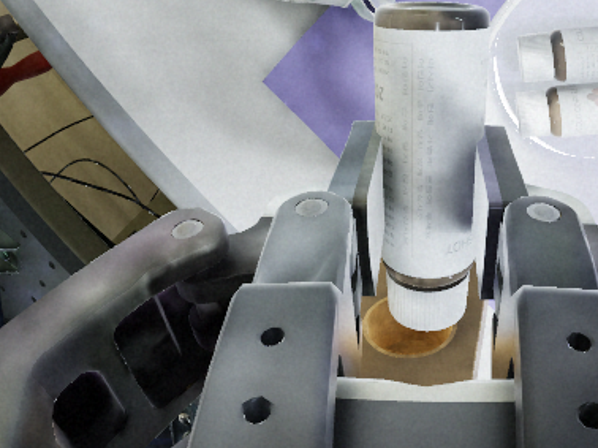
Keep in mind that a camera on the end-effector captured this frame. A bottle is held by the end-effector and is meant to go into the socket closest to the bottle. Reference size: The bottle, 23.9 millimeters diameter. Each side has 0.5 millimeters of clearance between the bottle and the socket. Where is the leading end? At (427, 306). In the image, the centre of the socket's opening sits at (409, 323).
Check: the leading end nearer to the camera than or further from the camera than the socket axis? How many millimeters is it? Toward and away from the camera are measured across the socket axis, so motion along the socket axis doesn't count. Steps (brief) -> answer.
Leading end at (427, 306), socket at (409, 323)
Gap along the axis ≈ 7.8 mm
Pushed straight in, it lands at (427, 326)
Its miss has a component of 4.2 px nearer to the camera
Scale that way ≈ 2.43 px/mm
Offset = 4.2 / 2.43 = 1.7 mm
Answer: Nearer, 1.7 mm
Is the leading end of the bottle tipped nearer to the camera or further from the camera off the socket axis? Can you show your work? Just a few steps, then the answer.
If it were straight, the bottle would be seen about 48° from end-on
It's seen about 50° from end-on
Its tail end leans 50 - 48 = 2° further from the camera, so its leading end points nearer to the camera
Answer: Nearer
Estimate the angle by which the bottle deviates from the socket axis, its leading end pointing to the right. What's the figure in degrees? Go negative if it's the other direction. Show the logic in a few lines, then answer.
Leading end at (427, 306)
50 mm back along its center line: (430, 131)
If it were straight, that would be at (424, 133)
The difference has a component of 5.7 px to the right
At about 4.56 px/mm, that's 5.7 / 4.56 = 1.3 mm
Its tail end leans asin(1.3 / 50) = 1° that way, so its leading end points to the left
Answer: -1
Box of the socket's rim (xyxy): [366, 295, 452, 354]
